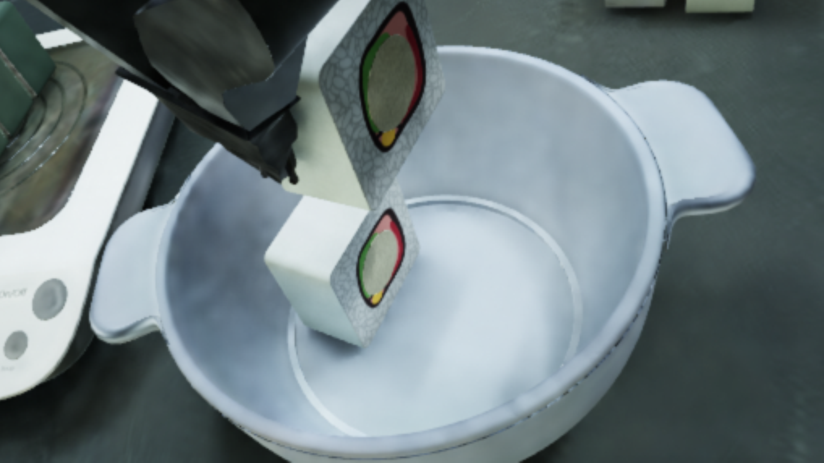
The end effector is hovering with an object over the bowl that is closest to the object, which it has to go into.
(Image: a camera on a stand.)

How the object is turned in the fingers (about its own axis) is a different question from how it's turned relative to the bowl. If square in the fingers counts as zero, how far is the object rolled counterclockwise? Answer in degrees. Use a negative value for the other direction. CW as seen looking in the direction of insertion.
+6
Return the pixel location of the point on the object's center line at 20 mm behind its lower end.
(343, 70)
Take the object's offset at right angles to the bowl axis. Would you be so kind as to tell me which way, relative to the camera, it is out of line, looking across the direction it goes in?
Toward the camera
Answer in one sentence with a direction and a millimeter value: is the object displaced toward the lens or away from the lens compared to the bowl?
It is displaced 1 mm toward the lens.
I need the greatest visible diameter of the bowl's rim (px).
494
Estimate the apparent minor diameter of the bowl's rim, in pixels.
367
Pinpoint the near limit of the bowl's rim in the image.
(463, 422)
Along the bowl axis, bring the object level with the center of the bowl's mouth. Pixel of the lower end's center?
(391, 203)
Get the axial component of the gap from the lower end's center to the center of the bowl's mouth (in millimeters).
21
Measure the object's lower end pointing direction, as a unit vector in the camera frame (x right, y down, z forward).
[0.31, 0.66, 0.68]
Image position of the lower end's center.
(369, 141)
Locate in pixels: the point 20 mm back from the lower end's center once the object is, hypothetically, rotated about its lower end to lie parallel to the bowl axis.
(343, 70)
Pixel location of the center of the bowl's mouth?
(383, 202)
